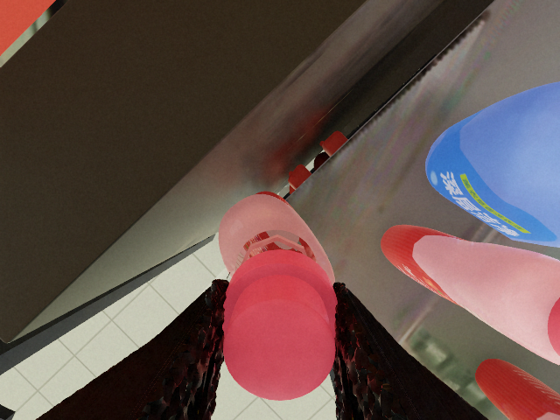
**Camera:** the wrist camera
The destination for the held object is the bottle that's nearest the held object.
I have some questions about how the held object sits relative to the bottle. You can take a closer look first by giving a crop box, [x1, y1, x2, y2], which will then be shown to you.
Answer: [200, 210, 390, 400]
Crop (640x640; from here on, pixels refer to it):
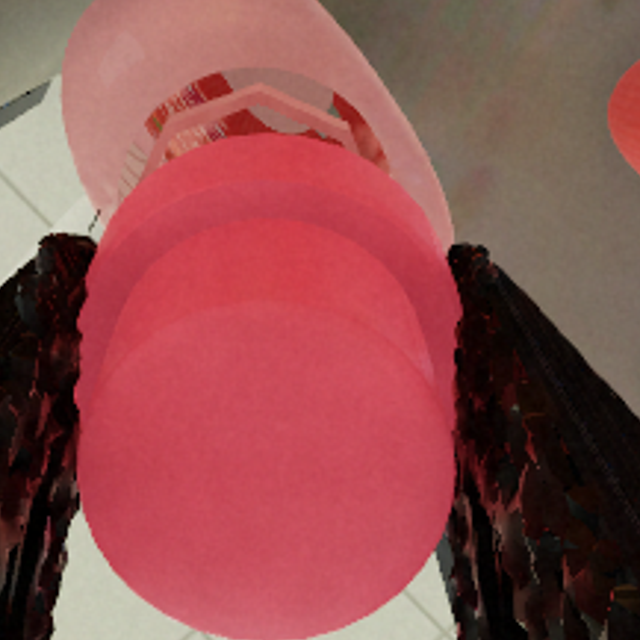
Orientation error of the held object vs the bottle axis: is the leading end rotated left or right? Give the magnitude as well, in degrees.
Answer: 0 degrees
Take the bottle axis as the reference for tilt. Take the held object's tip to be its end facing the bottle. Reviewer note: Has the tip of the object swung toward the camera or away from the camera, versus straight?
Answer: The tip has swung 7° toward the camera.
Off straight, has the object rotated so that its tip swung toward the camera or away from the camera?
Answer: Toward the camera
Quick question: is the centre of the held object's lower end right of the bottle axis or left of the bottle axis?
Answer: Right
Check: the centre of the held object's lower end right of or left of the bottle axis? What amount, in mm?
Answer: 1.8 mm right
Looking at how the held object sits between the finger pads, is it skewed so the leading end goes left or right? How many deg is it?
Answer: 1 degree left
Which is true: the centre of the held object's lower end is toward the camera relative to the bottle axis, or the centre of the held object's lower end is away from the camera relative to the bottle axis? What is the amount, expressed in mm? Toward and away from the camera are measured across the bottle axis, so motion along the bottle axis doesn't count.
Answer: 4.2 mm away
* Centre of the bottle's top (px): (254, 221)
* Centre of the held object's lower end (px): (269, 312)
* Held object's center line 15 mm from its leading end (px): (267, 393)
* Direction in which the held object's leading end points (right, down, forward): [0.01, -0.15, 0.99]
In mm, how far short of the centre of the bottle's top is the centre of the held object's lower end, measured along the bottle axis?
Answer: Unclear when looking along the axis: roughly 15 to 28 mm. A side view would help.
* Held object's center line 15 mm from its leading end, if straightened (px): (269, 373)
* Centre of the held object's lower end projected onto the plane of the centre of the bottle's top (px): (269, 257)
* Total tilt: 7 degrees
